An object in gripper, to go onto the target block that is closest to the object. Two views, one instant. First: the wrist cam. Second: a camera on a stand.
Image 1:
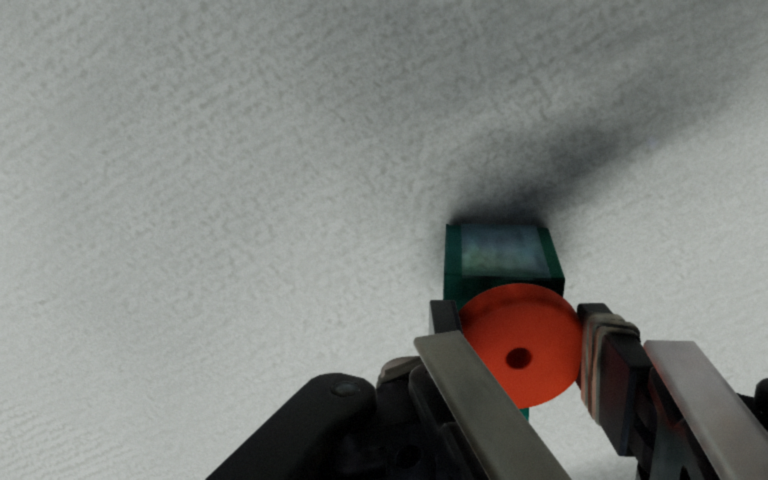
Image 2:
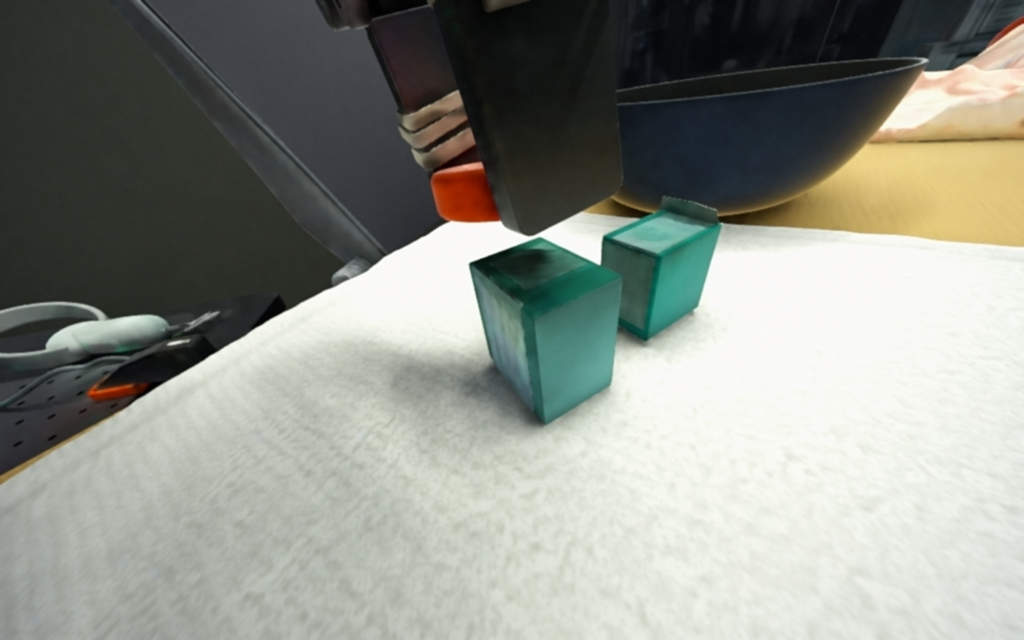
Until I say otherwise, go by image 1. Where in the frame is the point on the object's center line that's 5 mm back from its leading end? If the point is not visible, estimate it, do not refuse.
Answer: (516,348)
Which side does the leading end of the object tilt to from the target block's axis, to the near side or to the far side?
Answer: Near side
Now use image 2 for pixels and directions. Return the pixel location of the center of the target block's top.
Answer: (536,265)
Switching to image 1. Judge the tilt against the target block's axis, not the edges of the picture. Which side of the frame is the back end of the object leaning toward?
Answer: Right
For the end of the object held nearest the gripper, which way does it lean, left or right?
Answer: right
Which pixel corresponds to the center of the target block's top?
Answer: (502,315)
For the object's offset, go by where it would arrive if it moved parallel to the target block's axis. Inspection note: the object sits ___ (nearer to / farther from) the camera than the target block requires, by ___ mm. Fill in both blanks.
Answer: Nearer to, 2.2 mm
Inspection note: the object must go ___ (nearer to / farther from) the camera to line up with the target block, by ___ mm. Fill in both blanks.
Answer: Farther from, 2.2 mm
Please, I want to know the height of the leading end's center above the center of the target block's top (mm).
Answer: 16.1 mm
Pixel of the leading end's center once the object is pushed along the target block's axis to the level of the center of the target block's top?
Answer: (508,308)
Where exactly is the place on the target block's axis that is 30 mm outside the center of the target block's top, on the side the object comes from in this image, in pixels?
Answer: (509,375)
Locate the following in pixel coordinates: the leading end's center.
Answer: (512,337)
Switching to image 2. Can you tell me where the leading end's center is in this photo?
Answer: (517,204)
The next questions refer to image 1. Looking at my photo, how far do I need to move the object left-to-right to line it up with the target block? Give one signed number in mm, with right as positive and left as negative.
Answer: -2.1 mm
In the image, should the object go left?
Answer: Yes
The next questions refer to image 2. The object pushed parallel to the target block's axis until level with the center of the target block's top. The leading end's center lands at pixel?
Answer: (524,266)
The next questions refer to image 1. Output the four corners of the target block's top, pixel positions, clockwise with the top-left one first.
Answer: (444,274), (565,278), (557,354), (442,349)
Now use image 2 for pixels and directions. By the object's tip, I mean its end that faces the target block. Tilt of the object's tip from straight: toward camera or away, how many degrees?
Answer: Toward, 7.5°
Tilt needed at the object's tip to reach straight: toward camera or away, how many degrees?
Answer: Away, 7.5°
